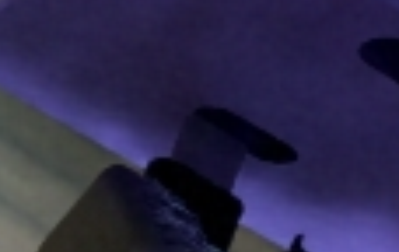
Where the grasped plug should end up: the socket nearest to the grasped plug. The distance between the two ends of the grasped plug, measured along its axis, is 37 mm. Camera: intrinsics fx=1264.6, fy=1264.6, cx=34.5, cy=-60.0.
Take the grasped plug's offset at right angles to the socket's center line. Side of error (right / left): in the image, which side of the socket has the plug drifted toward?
Left
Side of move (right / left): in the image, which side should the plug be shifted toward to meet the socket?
Right
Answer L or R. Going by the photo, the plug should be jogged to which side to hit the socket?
R
